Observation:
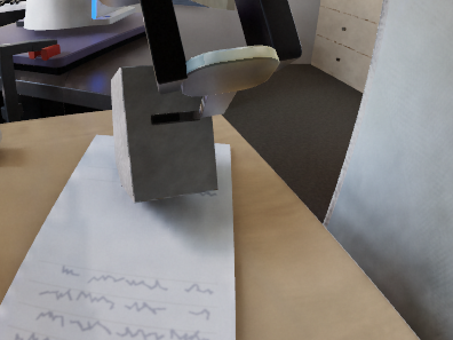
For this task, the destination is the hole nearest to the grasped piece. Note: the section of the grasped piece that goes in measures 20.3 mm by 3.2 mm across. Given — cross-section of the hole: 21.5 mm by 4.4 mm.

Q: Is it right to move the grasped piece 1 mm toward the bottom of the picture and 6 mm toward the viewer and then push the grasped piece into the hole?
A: Not yet. Swing the grasped piece's back end 12° toward the bottom of the picture and 15° away from the viewer, pivoting on its leading end. Twist it 3° clockwise, as seen from its back end. Then make that move, and slide it straight in.

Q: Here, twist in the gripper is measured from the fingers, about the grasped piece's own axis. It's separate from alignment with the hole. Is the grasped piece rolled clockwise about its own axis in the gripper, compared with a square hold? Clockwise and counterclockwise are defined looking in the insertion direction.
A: Yes

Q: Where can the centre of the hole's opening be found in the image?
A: [176, 117]

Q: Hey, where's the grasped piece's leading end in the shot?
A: [211, 111]

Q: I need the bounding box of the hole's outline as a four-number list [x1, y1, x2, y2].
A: [150, 110, 200, 125]

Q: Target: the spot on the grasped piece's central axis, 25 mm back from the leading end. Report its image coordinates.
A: [219, 92]

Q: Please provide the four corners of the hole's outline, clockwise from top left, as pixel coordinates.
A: [150, 114], [199, 110], [200, 120], [151, 125]

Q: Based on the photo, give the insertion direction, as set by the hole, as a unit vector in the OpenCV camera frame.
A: [-0.31, -0.08, 0.95]

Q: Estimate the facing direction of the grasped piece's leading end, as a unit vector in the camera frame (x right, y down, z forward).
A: [-0.03, 0.10, 0.99]

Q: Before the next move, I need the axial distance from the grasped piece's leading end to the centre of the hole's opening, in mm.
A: 27

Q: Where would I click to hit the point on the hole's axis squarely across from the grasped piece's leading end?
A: [196, 116]

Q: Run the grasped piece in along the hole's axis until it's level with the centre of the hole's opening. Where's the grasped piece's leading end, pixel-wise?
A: [188, 113]
